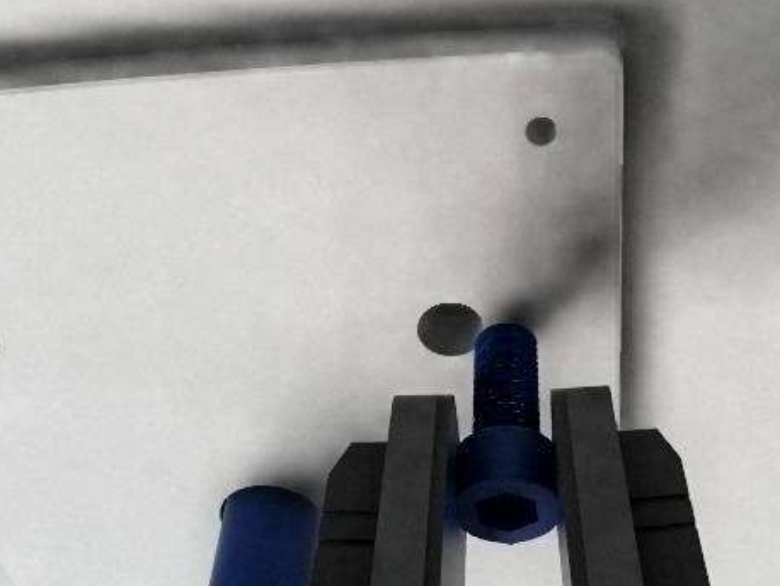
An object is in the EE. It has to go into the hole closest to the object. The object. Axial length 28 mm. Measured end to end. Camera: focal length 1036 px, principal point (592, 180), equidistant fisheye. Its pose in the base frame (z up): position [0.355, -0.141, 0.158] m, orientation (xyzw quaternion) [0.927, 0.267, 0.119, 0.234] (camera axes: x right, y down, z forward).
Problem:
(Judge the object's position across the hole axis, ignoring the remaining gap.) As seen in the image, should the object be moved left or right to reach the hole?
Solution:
Left
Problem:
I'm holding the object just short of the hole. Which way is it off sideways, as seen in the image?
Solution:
Right.
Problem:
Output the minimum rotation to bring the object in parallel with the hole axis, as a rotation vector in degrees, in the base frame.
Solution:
[-5, -1, 0]
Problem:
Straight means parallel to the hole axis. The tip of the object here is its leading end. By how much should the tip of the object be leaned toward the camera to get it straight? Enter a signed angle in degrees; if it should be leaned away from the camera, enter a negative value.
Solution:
-5.0°
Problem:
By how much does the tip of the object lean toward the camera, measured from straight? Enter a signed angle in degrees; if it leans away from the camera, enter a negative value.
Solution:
5.0°
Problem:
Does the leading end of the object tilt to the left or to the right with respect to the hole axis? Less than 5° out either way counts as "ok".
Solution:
ok
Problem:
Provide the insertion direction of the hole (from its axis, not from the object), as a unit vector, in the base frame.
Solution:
[0.00, 0.00, -1.00]
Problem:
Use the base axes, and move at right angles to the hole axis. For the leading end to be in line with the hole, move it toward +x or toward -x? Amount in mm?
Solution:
6.2 mm -x
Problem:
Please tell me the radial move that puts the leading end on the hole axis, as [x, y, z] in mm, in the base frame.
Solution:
[-6.2, -3.9, 0.0]
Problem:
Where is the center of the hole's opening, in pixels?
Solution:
(450, 330)
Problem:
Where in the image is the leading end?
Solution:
(505, 342)
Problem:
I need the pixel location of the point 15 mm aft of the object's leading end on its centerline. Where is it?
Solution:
(506, 427)
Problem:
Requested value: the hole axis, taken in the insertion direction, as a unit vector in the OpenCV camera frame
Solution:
[-0.10, -0.50, 0.86]
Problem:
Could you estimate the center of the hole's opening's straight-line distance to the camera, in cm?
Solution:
14.0 cm
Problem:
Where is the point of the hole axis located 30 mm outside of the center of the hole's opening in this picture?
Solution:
(448, 494)
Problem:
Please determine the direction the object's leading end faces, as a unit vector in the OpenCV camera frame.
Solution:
[-0.07, -0.57, 0.82]
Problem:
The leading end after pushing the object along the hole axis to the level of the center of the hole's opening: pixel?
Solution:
(505, 328)
